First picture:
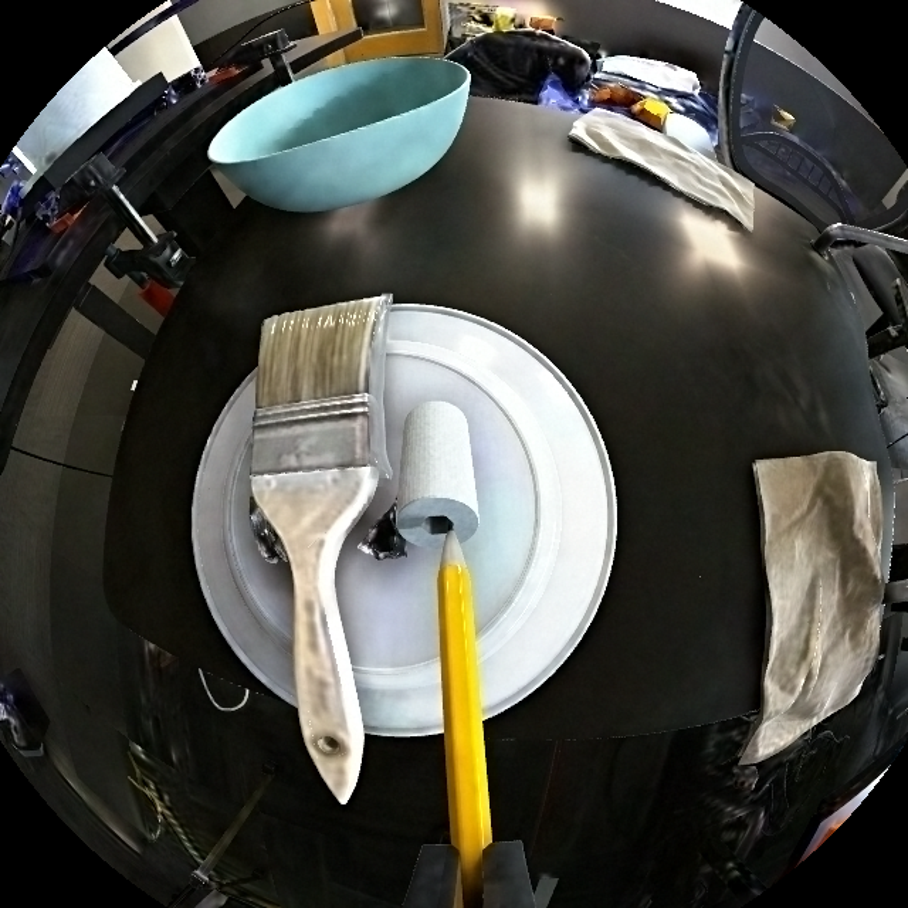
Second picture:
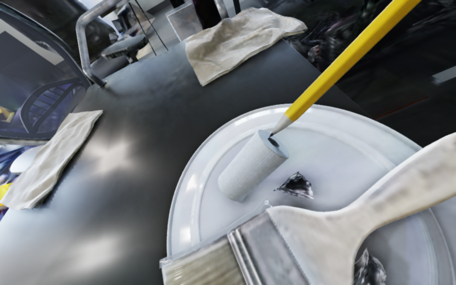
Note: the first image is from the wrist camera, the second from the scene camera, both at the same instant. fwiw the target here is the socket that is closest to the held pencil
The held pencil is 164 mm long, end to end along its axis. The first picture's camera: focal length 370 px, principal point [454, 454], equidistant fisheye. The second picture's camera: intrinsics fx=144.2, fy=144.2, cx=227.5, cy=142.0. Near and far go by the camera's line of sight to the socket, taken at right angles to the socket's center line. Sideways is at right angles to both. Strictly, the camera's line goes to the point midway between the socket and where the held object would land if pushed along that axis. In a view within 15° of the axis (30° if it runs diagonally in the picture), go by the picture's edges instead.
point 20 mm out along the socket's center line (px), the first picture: [439, 594]
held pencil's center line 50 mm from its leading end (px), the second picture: [359, 48]
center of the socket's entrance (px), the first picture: [437, 525]
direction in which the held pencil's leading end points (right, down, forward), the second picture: [-0.59, 0.69, 0.41]
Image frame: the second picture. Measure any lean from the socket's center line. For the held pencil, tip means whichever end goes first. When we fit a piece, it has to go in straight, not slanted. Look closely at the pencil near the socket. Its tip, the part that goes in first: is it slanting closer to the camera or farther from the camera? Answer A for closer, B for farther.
A
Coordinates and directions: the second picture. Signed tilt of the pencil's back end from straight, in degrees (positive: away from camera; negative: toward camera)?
+5°
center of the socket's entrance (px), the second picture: [273, 142]
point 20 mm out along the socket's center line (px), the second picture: [302, 112]
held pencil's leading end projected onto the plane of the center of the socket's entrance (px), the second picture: [268, 138]
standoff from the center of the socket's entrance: 1 mm
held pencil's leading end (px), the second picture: [269, 136]
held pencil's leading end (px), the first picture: [450, 523]
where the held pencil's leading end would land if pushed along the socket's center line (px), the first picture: [449, 520]
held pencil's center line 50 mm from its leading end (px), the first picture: [463, 730]
